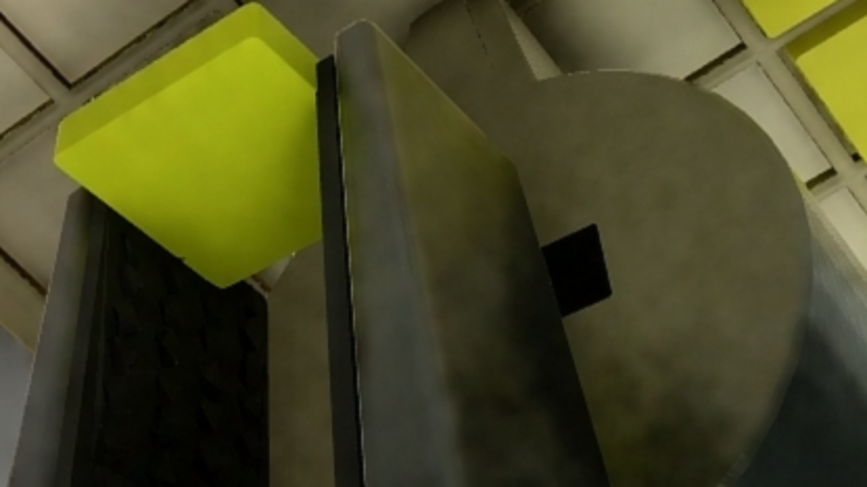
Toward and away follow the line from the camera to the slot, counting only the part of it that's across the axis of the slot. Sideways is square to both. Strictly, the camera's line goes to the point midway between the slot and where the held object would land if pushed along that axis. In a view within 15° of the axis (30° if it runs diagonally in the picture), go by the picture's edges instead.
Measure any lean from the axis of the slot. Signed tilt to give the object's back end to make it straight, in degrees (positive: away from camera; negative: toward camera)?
+7.0°
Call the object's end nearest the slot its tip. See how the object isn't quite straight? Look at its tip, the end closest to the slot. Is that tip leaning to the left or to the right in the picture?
Right
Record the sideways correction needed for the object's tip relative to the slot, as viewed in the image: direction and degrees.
Left, 5.5°
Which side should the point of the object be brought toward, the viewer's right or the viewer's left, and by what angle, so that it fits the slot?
The viewer's left, 5.5°
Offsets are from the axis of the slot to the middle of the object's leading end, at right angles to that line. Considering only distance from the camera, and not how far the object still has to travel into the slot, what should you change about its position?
Move it farther from the camera
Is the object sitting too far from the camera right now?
No
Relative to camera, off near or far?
Near
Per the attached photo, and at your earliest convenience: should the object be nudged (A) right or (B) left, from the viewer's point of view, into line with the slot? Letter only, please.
A
